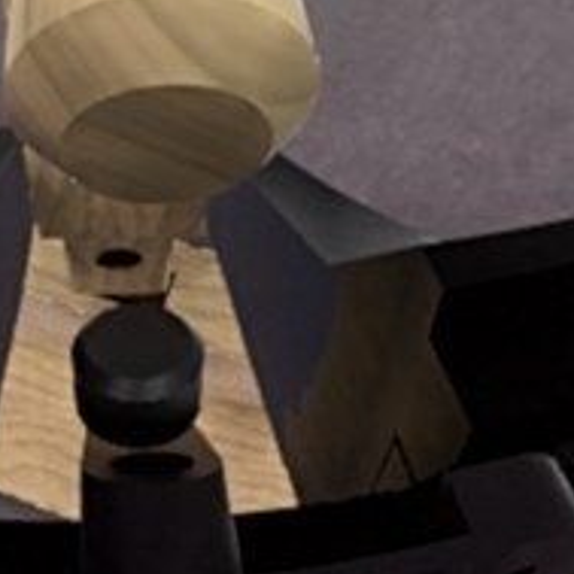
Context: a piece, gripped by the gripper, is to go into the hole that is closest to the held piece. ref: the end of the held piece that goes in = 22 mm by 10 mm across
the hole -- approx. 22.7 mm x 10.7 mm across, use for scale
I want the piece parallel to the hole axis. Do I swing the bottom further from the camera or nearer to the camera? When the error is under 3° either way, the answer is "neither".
further
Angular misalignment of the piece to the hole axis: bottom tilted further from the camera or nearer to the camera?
nearer
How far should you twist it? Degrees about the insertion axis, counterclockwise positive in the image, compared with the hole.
-22
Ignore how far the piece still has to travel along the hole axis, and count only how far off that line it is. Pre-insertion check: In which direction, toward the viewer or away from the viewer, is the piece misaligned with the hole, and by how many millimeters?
Toward the viewer, 2.7 mm
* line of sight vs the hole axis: 17°
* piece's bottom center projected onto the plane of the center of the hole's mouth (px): [121, 291]
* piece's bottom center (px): [118, 276]
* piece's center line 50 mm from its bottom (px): [118, 158]
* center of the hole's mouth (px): [121, 280]
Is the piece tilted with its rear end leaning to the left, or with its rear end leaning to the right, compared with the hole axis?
right
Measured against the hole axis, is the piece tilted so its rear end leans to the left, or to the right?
right
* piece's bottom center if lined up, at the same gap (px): [118, 264]
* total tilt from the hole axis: 8°
